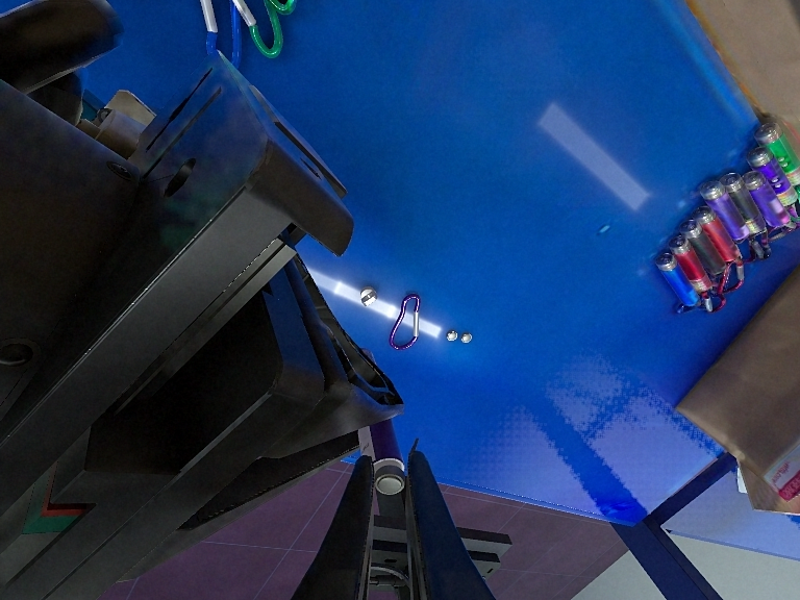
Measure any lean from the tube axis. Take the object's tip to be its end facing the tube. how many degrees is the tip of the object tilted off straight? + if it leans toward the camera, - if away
-5.5°

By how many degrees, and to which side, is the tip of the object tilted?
11.1° to the right

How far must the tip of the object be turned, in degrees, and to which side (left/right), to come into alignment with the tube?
11.1 degrees, left

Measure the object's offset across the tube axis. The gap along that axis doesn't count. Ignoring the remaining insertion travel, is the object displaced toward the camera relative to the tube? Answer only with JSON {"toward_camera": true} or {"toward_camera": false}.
{"toward_camera": true}

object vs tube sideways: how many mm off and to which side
1 mm, right

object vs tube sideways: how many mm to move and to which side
1 mm, left
